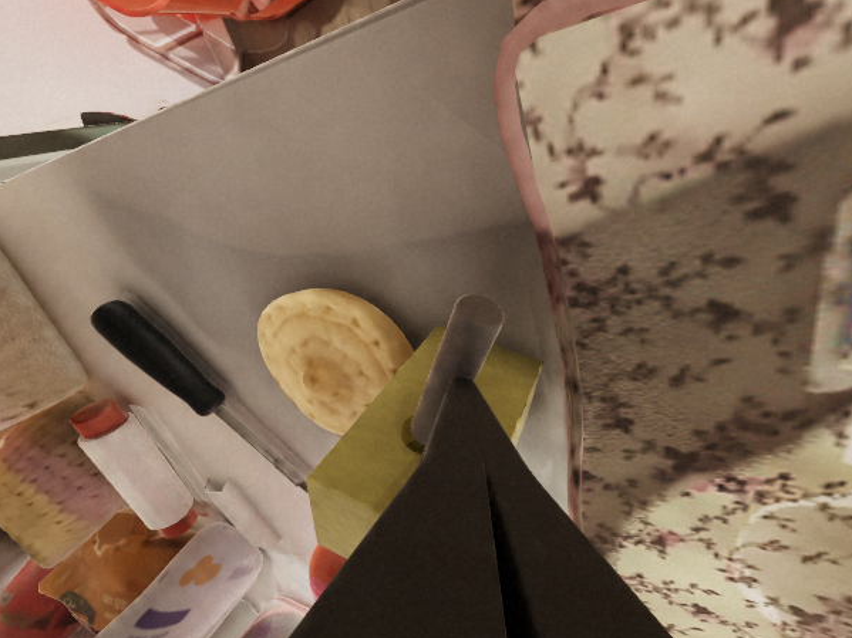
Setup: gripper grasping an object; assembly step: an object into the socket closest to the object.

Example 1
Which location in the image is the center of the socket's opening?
[428, 432]
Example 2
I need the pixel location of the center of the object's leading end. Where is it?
[428, 432]
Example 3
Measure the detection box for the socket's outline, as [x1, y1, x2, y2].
[400, 411, 456, 455]
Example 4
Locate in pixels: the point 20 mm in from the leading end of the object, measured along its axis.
[447, 386]
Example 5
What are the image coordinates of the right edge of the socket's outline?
[456, 434]
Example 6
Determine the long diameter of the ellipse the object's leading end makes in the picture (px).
38 px
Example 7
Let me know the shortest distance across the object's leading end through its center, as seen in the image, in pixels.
32 px
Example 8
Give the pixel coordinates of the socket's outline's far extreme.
[430, 411]
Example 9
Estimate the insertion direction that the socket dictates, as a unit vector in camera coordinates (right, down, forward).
[-0.10, 0.80, 0.59]
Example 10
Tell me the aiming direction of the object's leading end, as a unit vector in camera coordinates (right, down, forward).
[-0.27, 0.69, 0.67]
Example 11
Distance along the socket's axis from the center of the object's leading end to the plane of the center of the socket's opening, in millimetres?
2.0 mm
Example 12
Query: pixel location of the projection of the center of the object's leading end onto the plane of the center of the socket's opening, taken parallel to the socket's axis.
[427, 437]
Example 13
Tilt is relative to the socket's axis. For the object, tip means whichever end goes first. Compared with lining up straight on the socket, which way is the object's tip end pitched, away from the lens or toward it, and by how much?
Away from the lens, 7°
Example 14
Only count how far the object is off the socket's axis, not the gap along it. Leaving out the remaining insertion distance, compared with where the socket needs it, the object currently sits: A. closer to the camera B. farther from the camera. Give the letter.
A
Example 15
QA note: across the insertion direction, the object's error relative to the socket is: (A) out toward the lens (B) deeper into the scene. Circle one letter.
A
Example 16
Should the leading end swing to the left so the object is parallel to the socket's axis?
No
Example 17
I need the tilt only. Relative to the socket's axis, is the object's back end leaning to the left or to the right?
Right
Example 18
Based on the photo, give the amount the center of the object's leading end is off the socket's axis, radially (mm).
1.7 mm
